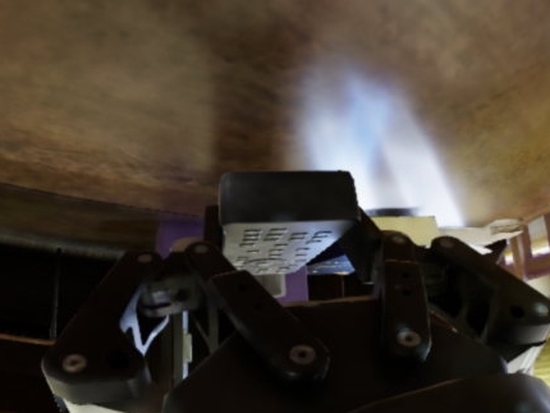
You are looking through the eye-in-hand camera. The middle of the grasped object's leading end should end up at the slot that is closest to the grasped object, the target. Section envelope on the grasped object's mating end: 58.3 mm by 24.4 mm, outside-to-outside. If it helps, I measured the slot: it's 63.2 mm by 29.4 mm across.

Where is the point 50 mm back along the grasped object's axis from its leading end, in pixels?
(263, 245)

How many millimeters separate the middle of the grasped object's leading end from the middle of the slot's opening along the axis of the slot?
Can't tell exactly at this size: about 27 to 59 mm. A closer look would settle it.

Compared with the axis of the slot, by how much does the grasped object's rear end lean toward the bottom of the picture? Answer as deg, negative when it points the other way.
-7

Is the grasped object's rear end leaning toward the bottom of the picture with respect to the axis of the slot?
No

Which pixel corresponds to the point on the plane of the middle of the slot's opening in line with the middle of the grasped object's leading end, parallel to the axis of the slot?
(238, 266)

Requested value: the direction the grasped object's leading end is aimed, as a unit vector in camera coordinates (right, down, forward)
[-0.06, 0.49, 0.87]

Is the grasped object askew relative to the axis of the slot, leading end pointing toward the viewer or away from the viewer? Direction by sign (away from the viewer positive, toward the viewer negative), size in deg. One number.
12

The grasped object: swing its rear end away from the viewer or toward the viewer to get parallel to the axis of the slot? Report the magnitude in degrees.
Away, 12°

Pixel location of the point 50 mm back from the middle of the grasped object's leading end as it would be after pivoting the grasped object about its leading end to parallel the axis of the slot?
(281, 248)

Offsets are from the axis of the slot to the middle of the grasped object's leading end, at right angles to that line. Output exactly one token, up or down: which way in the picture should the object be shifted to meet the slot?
down

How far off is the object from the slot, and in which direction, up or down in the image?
12.4 mm up

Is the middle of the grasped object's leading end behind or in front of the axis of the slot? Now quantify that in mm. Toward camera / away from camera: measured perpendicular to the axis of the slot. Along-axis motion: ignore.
In front, 2.7 mm

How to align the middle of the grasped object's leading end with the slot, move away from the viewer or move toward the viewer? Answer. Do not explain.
Away

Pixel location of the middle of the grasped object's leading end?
(254, 260)

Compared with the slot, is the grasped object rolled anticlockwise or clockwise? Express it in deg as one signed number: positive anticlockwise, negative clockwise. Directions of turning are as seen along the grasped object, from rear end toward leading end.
0

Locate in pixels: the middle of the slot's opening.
(246, 279)
